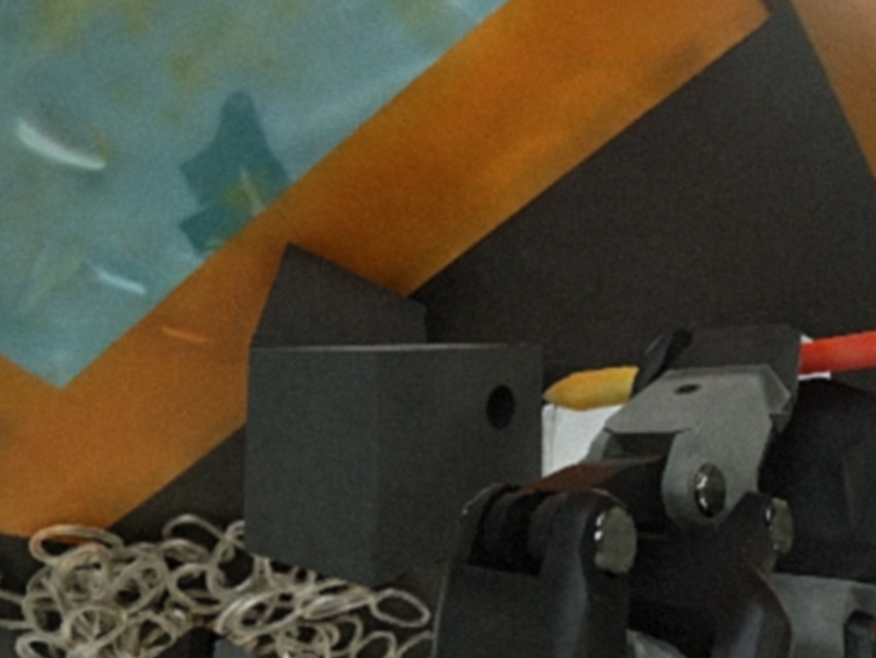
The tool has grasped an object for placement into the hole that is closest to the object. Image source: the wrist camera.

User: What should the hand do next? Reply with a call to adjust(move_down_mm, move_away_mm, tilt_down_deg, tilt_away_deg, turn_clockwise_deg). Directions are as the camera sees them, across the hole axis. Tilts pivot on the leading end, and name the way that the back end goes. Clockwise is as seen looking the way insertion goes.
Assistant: adjust(3.3, -9.4, 9, 3, 0)
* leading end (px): [542, 397]
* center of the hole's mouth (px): [501, 407]
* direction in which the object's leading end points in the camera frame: [-0.79, 0.21, 0.57]
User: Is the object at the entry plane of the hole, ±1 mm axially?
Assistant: no
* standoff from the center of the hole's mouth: 5.9 mm
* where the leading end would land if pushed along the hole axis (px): [524, 396]
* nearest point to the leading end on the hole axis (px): [519, 409]
